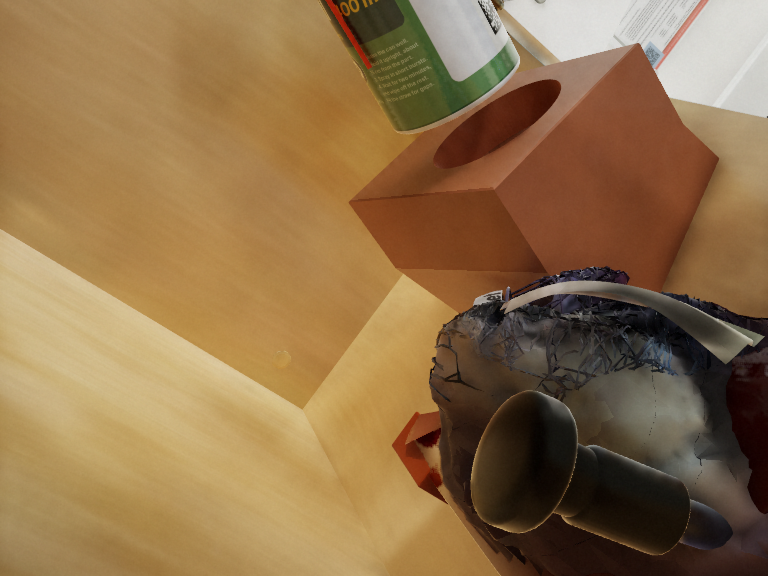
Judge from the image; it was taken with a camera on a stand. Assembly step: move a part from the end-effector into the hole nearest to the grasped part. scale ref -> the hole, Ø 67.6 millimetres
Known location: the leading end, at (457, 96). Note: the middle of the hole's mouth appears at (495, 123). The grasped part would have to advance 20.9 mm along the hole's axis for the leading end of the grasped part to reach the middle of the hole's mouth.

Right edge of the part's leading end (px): (519, 59)
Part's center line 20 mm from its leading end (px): (436, 57)
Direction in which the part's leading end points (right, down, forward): [0.50, 0.77, 0.39]
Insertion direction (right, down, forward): [0.55, 0.75, 0.36]
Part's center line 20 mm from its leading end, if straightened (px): (433, 59)
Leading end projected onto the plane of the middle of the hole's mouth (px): (481, 133)
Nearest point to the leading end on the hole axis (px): (471, 85)

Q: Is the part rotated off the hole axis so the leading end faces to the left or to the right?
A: Left

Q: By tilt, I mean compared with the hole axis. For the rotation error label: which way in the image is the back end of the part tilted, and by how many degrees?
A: Right, 3°

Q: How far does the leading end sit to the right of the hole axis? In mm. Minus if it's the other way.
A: -8.0

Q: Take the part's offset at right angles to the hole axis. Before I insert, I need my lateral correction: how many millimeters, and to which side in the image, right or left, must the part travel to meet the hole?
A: 8.0 mm, right
